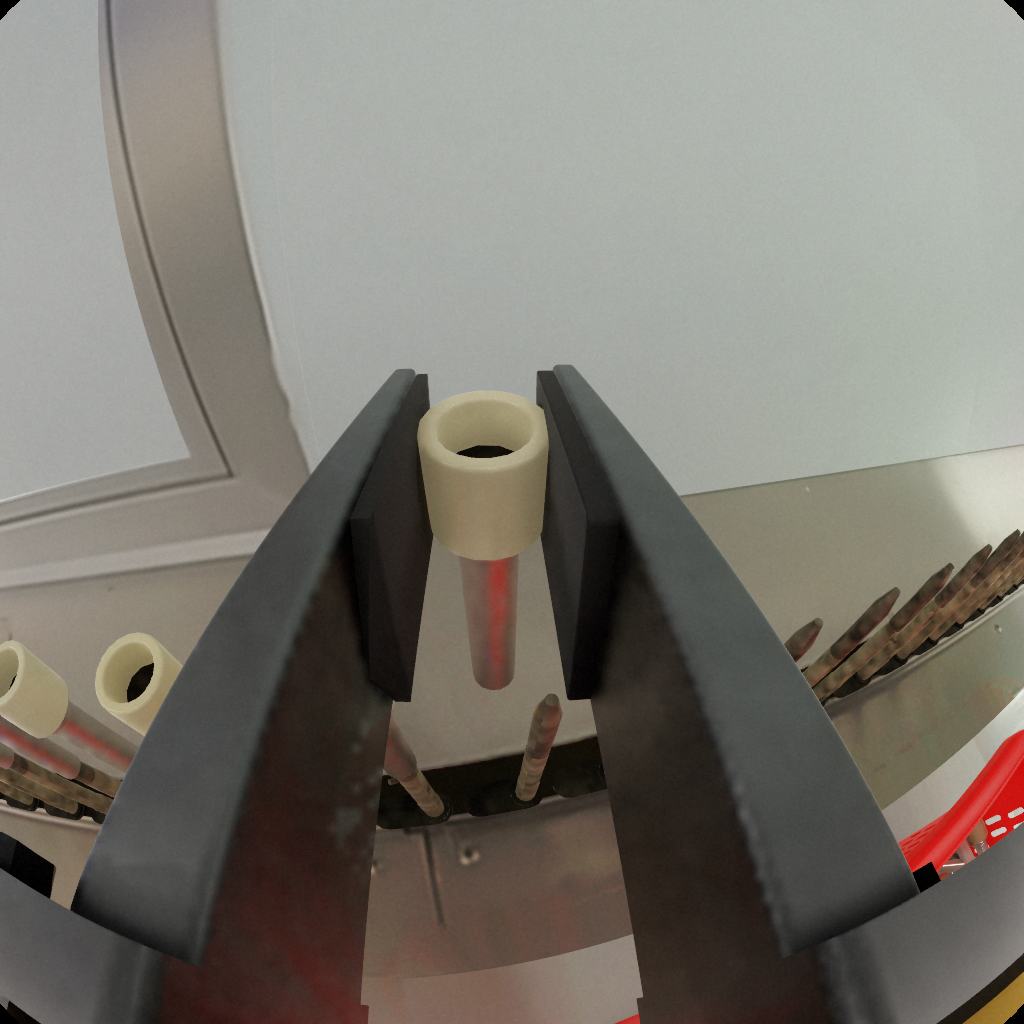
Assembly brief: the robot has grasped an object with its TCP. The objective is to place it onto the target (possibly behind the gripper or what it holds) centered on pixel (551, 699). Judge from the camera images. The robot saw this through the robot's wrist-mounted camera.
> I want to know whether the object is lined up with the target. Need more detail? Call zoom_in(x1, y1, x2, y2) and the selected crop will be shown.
zoom_in(410, 610, 590, 790)
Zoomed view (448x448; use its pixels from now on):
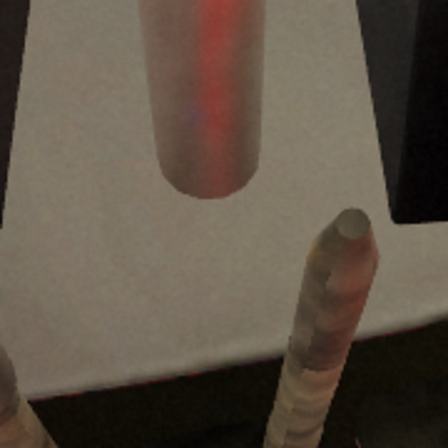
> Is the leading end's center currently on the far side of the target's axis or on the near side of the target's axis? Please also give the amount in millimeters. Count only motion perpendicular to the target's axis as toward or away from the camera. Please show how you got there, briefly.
Leading end at [208, 153], target at [353, 222]
Gap along the axis ≈ 1.3 mm
Pushed straight on, it lands at [208, 157]
Its miss has a component of 48.6 px to the far side
Scale that way ≈ 7.73 px/mm
Offset = 48.6 / 7.73 = 6.3 mm
Final answer: far side, 6.3 mm
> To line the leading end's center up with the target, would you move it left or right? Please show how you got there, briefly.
Leading end at [208, 153], target at [353, 222]
Gap along the axis ≈ 1.3 mm
Pushed straight on, it lands at [208, 157]
Its miss has a component of 151.4 px left
Scale that way ≈ 8.58 px/mm
Offset = 151.4 / 8.58 = 17.6 mm
Final answer: right
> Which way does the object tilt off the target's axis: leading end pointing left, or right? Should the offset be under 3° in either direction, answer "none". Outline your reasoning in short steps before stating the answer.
Leading end at [208, 153]
30 mm back along its center line: [202, 20]
If it were straight, that would be at [207, 24]
The difference has a component of 5.3 px left
At about 10.31 px/mm, that's 5.3 / 10.31 = 0.5 mm
Its back end leans asin(0.5 / 30) = 1° that way, so its leading end points right
Final answer: none
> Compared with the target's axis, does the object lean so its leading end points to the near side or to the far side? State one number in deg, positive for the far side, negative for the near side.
-1
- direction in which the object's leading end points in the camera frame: [-0.01, 0.70, 0.72]
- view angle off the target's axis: 22°
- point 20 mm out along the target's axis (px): [372, 151]
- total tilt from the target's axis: 1°
